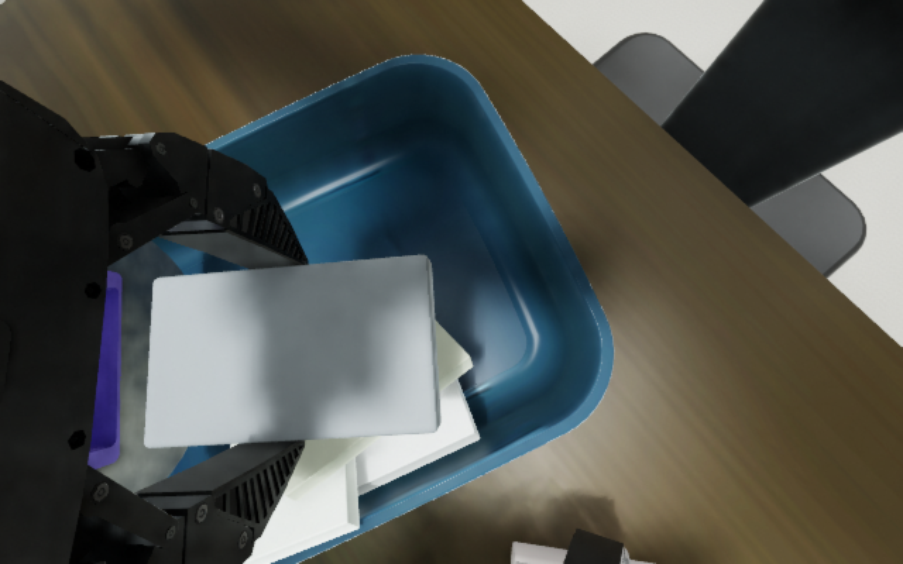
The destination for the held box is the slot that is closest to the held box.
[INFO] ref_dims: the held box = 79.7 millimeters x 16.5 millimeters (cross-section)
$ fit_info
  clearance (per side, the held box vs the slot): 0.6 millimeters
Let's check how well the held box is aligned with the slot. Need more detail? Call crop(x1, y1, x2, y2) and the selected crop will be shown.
crop(40, 14, 590, 564)
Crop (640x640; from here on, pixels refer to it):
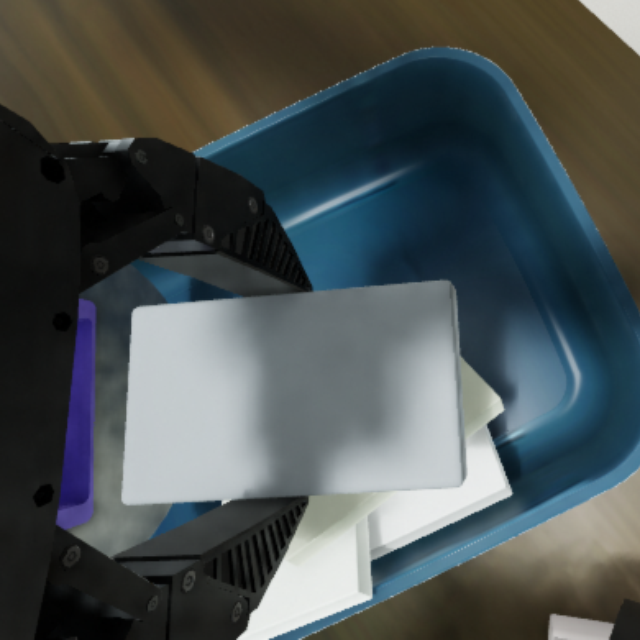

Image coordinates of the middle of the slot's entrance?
(71, 408)

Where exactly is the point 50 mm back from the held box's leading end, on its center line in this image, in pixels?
(254, 394)

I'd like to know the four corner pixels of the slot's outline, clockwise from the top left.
(52, 312), (92, 318), (89, 501), (46, 514)

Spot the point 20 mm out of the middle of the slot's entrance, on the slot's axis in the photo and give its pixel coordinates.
(114, 402)

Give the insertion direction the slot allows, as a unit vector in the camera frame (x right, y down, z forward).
[-0.99, 0.13, 0.06]

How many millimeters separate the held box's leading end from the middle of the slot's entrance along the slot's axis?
32 mm

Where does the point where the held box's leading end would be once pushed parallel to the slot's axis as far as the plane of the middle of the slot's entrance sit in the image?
(69, 411)

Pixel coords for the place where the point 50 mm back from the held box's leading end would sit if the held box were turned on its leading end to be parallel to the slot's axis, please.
(253, 387)

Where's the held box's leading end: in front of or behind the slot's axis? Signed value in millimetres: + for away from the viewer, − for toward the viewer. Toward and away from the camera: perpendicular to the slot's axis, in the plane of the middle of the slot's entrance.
-1

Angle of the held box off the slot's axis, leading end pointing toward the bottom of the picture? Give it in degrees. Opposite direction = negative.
-3

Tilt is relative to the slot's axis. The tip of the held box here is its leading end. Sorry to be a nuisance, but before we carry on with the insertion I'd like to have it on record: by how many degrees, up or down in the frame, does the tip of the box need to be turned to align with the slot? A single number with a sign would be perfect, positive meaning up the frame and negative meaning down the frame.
-3°

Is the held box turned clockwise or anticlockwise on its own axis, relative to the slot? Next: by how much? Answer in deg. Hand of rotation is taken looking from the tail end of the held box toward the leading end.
0°
